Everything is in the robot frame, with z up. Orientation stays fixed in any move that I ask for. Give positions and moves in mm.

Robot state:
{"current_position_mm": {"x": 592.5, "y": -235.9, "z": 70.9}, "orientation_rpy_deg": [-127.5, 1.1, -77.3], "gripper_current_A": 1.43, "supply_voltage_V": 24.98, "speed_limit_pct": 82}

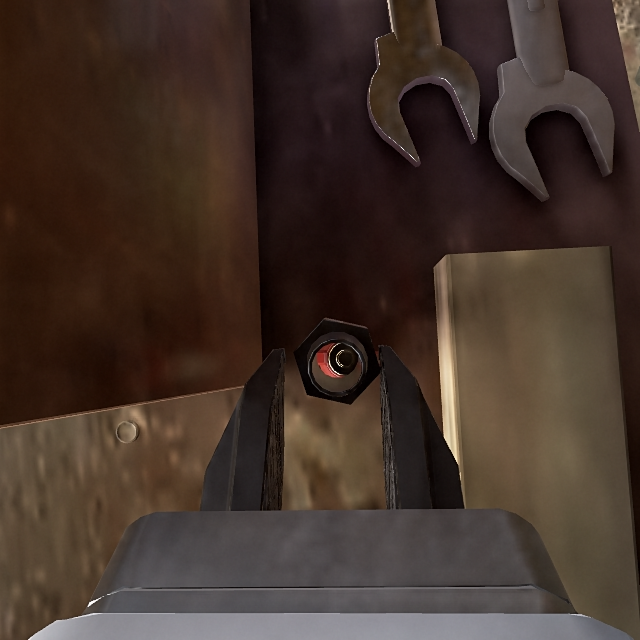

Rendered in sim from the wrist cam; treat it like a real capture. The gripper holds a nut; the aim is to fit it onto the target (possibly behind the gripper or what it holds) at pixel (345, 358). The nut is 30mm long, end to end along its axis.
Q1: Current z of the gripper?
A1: 70.9 mm
